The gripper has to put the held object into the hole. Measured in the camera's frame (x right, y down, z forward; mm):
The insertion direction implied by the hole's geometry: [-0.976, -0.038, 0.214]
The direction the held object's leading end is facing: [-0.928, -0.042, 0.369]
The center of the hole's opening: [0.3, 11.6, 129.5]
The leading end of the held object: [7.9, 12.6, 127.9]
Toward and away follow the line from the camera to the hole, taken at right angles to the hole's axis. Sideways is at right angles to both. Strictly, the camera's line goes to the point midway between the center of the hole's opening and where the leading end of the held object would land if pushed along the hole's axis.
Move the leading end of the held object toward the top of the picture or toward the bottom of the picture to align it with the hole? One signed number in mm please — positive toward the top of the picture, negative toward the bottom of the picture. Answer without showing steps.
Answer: 1

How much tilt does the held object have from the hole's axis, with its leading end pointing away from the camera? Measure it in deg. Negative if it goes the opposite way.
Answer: 9

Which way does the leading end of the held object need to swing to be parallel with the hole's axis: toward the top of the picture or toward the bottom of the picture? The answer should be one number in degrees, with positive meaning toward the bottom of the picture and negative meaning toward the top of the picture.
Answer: 1
